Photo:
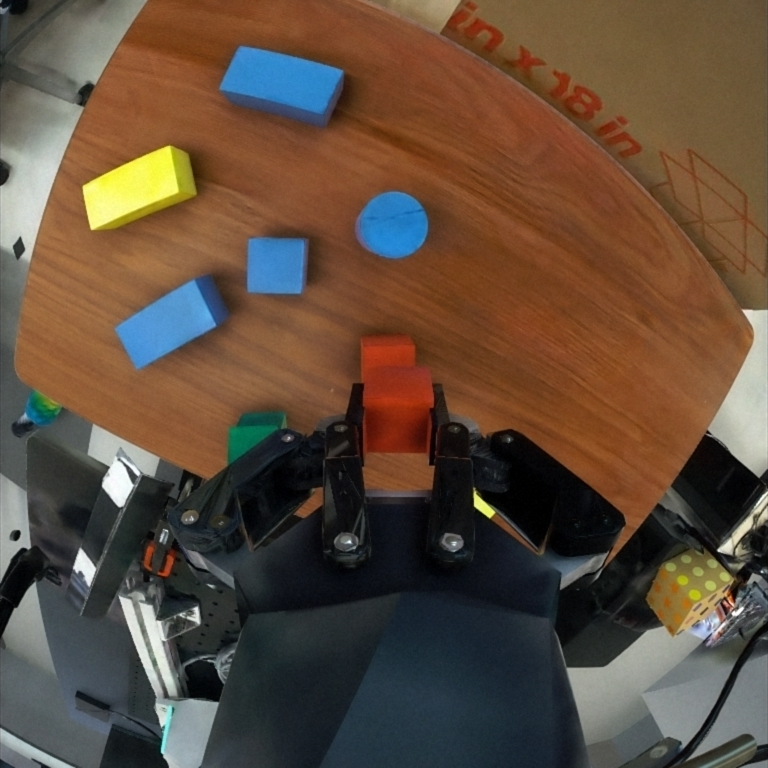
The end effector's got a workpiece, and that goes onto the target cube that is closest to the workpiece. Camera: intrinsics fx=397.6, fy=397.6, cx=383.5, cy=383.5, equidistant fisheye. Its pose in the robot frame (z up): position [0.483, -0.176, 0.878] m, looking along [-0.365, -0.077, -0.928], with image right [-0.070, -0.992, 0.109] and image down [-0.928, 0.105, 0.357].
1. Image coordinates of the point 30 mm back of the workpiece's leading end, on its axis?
(397, 428)
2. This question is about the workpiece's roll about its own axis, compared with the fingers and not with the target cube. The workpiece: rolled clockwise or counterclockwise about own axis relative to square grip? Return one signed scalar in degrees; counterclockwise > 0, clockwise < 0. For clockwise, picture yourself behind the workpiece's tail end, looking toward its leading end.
-1
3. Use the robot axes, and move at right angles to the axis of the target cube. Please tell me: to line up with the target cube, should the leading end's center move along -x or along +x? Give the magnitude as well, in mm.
+x, 0.7 mm
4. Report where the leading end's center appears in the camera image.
(397, 391)
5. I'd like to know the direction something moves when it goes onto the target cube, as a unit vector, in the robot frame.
[0.00, 0.00, -1.00]
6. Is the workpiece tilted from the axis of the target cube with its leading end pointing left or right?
Right
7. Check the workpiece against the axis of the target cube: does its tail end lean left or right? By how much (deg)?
Left, 10°
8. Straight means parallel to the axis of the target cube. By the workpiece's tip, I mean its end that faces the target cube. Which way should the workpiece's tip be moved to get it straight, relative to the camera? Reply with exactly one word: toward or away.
away
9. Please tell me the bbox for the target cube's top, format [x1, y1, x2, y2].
[362, 344, 416, 397]
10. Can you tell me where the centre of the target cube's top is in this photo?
(389, 371)
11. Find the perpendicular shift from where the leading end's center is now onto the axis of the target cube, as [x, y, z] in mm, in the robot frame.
[0.7, 0.2, 0.0]
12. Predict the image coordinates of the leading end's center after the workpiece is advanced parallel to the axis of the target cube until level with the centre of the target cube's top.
(390, 372)
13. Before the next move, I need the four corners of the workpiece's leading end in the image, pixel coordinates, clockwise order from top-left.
(366, 365), (429, 366), (425, 416), (367, 415)
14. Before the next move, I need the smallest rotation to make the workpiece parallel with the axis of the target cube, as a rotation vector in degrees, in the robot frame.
[8, 8, 0]
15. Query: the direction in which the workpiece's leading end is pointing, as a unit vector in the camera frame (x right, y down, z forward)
[0.02, -0.49, 0.87]
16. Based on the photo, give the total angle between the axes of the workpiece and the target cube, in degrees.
11°
